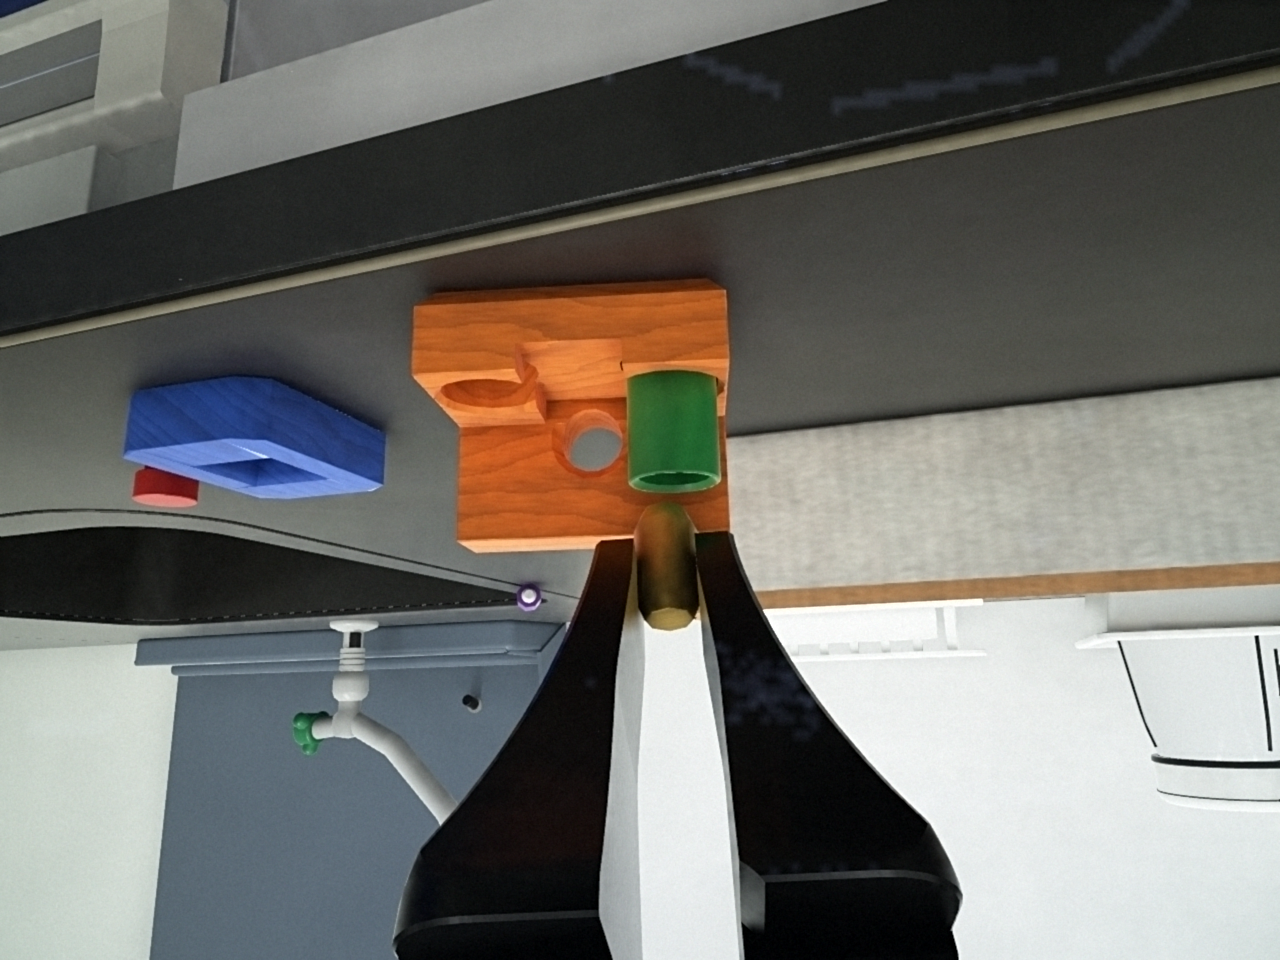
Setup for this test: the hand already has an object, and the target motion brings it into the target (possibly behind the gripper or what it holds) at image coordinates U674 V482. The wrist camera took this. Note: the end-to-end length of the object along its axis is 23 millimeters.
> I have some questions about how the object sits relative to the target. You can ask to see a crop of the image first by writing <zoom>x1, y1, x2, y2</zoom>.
<zoom>500, 440, 760, 700</zoom>
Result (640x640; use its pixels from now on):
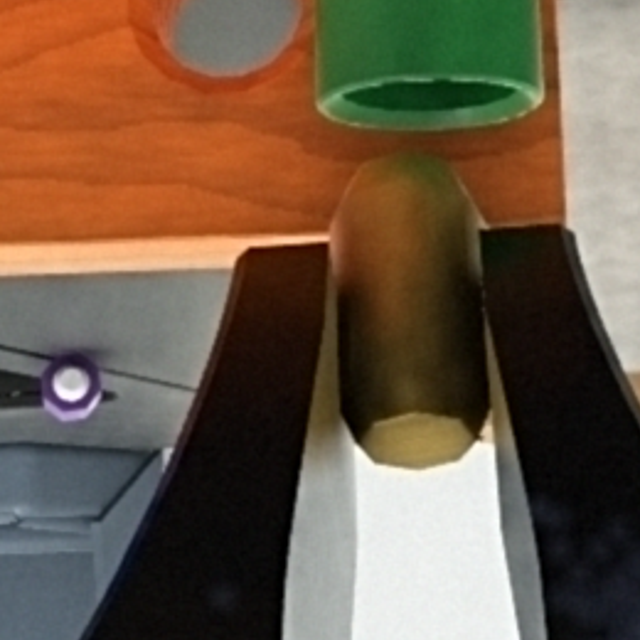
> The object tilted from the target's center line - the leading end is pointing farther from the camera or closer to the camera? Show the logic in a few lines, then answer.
If it were straight, the object would be seen about 79° from end-on
It's seen about 54° from end-on
Its back end leans 79 - 54 = 25° closer to the camera, so its leading end points farther from the camera
=> farther
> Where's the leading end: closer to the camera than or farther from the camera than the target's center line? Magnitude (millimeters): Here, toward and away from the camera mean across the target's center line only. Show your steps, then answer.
Leading end at (404, 181), target at (429, 105)
Gap along the axis ≈ 6.5 mm
Pushed straight in, it lands at (401, 101)
Its miss has a component of 4.8 px closer to the camera
Scale that way ≈ 2.94 px/mm
Offset = 4.8 / 2.94 = 1.6 mm
=> 1.6 mm closer
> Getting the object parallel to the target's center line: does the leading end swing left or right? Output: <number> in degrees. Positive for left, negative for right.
-1
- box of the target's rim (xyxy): [333, 81, 524, 126]
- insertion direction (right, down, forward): [-0.02, -0.97, 0.24]
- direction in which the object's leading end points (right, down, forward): [-0.02, -0.79, 0.61]
